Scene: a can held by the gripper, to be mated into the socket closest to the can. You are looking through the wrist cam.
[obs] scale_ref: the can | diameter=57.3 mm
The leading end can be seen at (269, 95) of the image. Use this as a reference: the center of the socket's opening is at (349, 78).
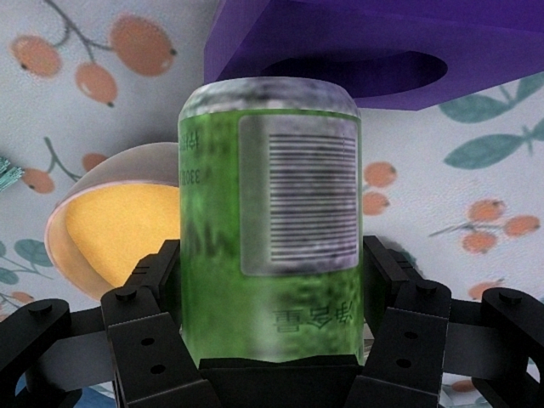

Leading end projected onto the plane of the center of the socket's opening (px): (269, 76)
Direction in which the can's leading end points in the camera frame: [-0.01, -1.00, -0.02]

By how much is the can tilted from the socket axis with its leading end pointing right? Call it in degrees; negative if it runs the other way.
0
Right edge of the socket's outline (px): (443, 75)
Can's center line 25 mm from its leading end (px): (270, 174)
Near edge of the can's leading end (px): (260, 75)

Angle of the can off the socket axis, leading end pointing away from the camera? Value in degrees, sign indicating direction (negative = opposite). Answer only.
-1
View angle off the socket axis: 75 degrees
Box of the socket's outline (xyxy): [257, 48, 447, 98]

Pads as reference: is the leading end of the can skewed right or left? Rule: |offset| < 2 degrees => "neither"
neither

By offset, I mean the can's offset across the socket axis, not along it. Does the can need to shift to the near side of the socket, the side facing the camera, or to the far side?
far
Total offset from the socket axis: 26.1 mm
